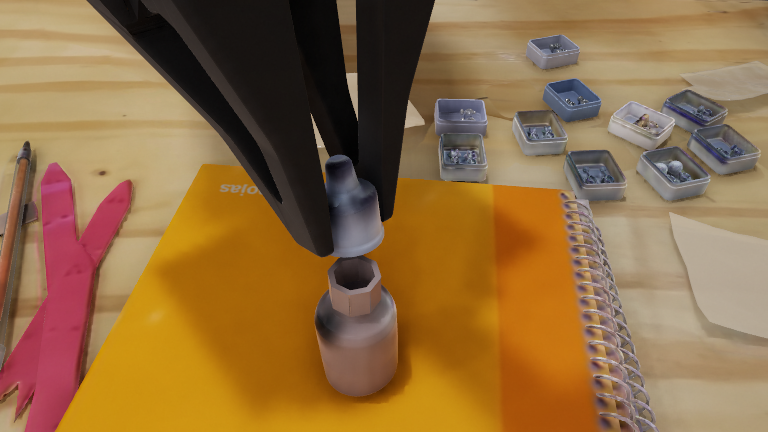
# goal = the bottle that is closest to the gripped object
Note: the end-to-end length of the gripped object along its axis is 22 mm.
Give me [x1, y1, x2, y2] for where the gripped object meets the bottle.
[270, 160, 480, 370]
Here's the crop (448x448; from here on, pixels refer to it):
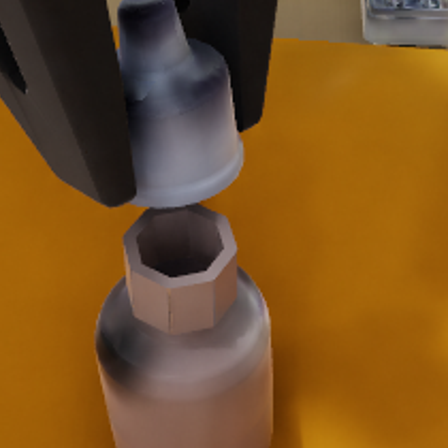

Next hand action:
Swing the gripped object's tail end 6° to the right and 10° nearer to the camera, pivoting on its leading end. Shift the gripped object 10.5 mm nearer to the camera. Then push it straight on.
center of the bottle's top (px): (179, 243)
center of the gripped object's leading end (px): (171, 164)
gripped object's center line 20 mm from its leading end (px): (145, 14)
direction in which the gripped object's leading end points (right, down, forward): [0.10, 0.82, 0.56]
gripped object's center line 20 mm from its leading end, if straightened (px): (165, 31)
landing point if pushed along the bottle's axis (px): (172, 175)
